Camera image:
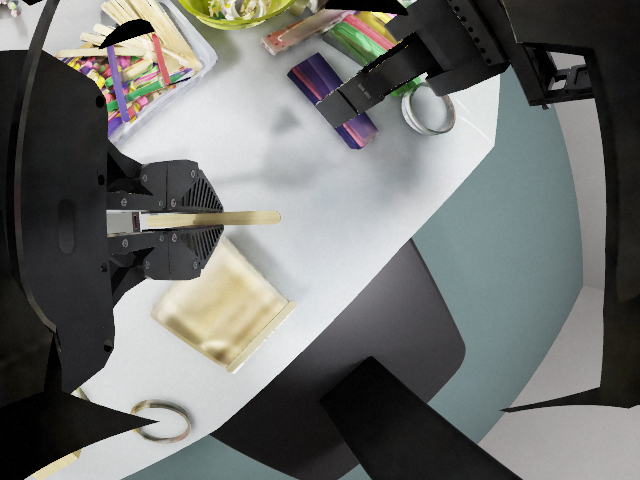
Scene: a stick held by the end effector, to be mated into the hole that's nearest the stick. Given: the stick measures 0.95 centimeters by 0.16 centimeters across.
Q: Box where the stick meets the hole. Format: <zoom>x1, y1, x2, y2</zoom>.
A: <zoom>100, 180, 200, 280</zoom>
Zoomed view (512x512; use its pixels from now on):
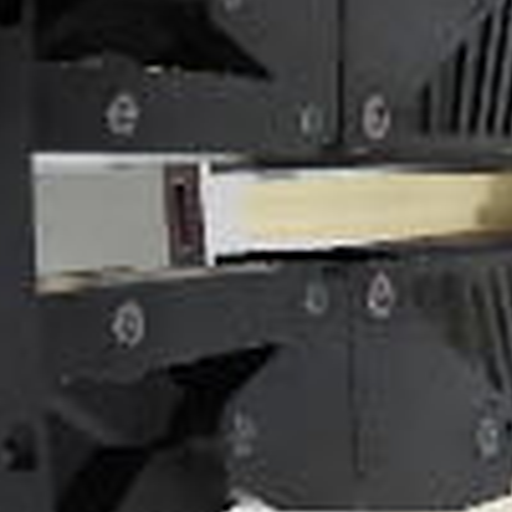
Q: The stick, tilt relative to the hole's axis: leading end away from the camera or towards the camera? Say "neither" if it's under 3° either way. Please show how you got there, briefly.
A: Leading end at x=242, y=212
30 mm back along its center line: x=398, y=206
If it were straight, that would be at x=388, y=205
The difference has a component of 11.1 px away from the camera
At about 3.91 px/mm, that's 11.1 / 3.91 = 2.8 mm
Its back end leans asin(2.8 / 30) = 5° that way, so its leading end points towards the camera
So: towards
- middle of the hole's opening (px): x=181, y=215
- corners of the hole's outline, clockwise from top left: x=173, y=184, x=184, y=182, x=190, y=247, x=179, y=249
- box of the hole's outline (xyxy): [173, 182, 190, 249]
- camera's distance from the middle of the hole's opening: 25.2 cm
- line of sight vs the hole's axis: 45°
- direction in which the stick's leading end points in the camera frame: [-1.00, 0.01, 0.05]
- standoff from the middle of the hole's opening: 13.9 mm
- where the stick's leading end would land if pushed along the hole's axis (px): x=182, y=215
